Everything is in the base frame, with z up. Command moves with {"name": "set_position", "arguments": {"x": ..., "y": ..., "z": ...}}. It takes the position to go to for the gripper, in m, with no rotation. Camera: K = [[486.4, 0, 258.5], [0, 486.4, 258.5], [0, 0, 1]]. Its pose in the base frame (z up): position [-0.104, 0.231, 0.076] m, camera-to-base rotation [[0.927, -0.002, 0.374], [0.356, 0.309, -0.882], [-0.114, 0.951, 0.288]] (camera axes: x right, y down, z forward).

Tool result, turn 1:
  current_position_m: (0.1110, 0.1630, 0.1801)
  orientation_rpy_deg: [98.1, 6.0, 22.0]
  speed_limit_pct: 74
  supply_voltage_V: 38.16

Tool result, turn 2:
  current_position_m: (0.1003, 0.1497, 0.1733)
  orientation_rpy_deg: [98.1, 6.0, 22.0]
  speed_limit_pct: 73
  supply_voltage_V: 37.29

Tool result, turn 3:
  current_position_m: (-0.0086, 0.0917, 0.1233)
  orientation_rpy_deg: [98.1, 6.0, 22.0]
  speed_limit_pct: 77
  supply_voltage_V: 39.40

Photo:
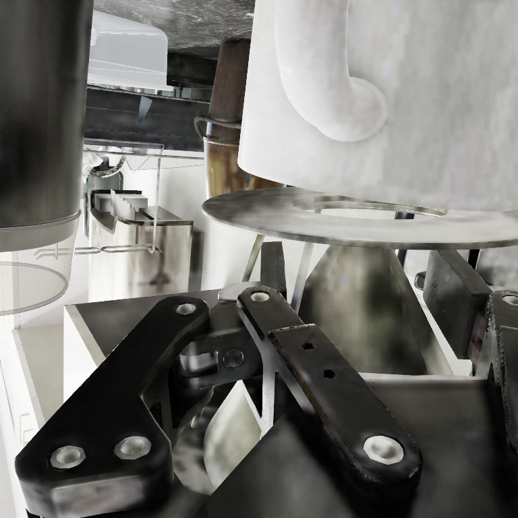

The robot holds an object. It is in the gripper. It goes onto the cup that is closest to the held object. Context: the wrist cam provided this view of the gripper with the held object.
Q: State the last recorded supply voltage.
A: 39.40 V
